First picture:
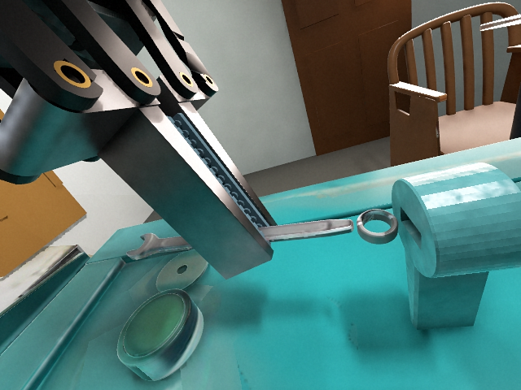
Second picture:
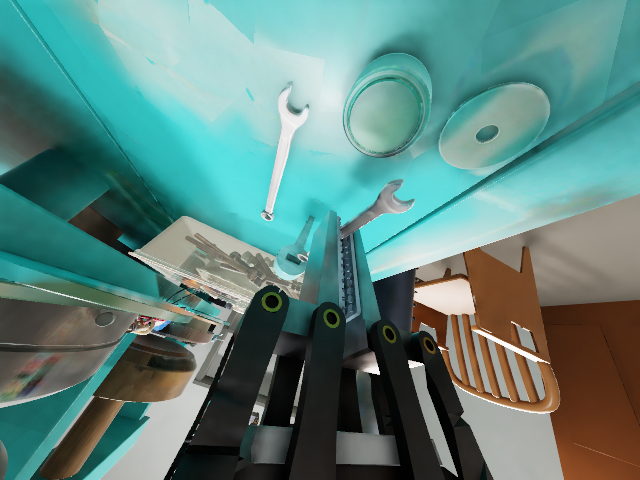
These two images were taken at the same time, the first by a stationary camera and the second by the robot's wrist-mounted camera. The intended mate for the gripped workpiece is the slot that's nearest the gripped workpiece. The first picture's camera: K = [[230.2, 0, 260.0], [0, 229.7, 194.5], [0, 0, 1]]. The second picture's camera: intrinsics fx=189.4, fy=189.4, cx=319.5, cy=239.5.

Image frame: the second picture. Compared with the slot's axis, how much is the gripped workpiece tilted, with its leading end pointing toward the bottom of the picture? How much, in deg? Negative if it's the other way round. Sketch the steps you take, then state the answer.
Leading end at (301, 258)
50 mm back along its center line: (326, 240)
If it were straight, that would be at (322, 235)
The difference has a component of 4.2 px toward the bottom of the picture
At about 1.39 px/mm, that's 4.2 / 1.39 = 3.0 mm
Its rear end leans asin(3.0 / 50) = 3° that way, so its leading end points toward the top of the picture
=> -3
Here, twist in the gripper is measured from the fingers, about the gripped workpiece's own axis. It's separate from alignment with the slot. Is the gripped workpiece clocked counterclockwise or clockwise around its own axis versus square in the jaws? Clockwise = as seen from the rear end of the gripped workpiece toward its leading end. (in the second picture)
clockwise
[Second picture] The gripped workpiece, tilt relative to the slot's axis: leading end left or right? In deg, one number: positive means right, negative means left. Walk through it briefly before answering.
Leading end at (301, 258)
50 mm back along its center line: (326, 240)
If it were straight, that would be at (322, 235)
The difference has a component of 5.1 px right
At about 1.44 px/mm, that's 5.1 / 1.44 = 3.5 mm
Its rear end leans asin(3.5 / 50) = 4° that way, so its leading end points left
=> -4
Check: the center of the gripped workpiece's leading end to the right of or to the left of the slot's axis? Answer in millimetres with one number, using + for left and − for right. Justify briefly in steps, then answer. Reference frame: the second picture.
Leading end at (301, 258), slot at (293, 259)
Gap along the axis ≈ 1.3 mm
Pushed straight in, it lands at (301, 258)
Its miss has a component of 7.8 px right
Scale that way ≈ 1.12 px/mm
Offset = 7.8 / 1.12 = 7.0 mm
=> -7.0
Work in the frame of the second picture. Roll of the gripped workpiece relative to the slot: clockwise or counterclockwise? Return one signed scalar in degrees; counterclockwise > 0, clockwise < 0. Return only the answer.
-11
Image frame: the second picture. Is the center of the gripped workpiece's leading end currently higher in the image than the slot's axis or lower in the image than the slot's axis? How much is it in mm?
higher, 1.4 mm
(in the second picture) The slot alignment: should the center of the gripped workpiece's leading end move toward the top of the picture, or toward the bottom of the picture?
down
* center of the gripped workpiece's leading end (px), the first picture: (397, 224)
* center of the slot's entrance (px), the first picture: (410, 226)
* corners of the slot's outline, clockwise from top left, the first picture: (400, 205), (421, 234), (421, 250), (400, 220)
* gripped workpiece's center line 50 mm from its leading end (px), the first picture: (254, 238)
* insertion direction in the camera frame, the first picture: [0.94, -0.22, -0.25]
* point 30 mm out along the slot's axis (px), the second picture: (302, 247)
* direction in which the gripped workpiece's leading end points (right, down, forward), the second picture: [-0.41, 0.32, 0.85]
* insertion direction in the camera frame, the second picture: [-0.35, 0.38, 0.86]
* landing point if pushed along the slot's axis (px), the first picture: (401, 223)
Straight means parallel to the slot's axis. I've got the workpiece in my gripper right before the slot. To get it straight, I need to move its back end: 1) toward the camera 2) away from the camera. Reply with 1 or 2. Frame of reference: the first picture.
1
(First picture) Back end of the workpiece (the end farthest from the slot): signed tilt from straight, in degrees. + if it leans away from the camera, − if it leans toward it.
2°
